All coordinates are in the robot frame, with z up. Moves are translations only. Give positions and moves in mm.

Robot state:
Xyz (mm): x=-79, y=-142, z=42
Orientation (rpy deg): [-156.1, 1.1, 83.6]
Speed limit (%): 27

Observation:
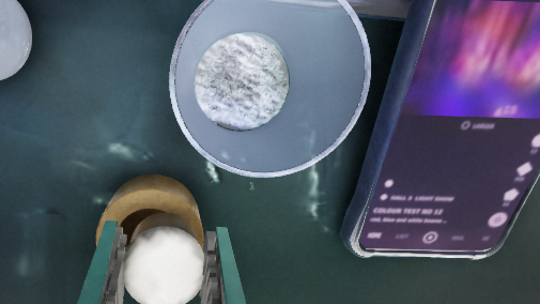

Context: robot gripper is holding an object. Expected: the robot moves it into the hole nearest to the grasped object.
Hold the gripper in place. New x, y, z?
x=-79, y=-142, z=42
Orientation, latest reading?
[-156.1, 1.1, 83.6]
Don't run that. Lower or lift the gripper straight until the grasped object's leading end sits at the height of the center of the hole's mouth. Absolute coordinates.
x=-79, y=-142, z=39
